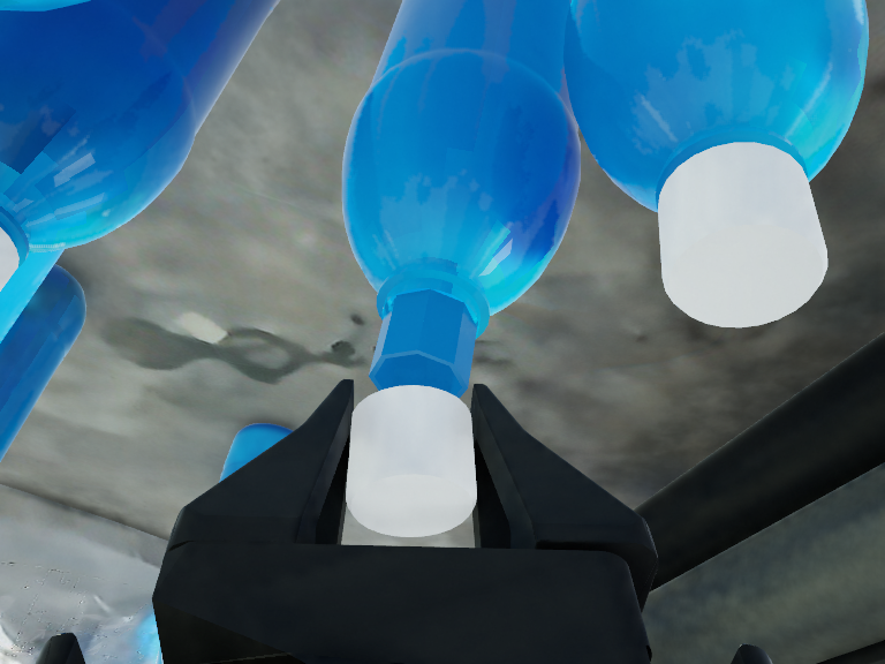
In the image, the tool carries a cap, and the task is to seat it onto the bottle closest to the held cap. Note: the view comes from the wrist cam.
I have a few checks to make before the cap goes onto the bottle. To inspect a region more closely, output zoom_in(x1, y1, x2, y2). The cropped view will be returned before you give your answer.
zoom_in(340, 330, 560, 550)
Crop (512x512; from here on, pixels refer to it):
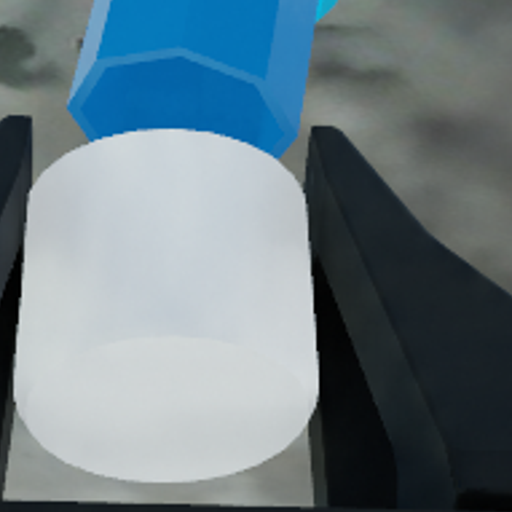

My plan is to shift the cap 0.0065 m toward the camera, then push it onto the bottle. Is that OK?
Not yet. Tilt the cap's rear end 9.7° left and 3.2° away from the camera, pivoting on its leading end. Then make that move, and guide it straight on.
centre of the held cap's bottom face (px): [166, 217]
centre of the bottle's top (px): [181, 121]
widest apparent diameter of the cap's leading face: 283 px
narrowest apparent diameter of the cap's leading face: 168 px
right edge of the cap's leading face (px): [305, 226]
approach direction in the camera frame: [0.14, -0.75, 0.65]
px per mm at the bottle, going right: 9.2
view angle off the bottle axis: 53.4°
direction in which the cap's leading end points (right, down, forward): [-0.03, -0.73, 0.68]
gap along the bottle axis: 0.0083 m
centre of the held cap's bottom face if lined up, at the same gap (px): [168, 183]
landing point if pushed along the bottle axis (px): [178, 156]
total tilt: 10.2°
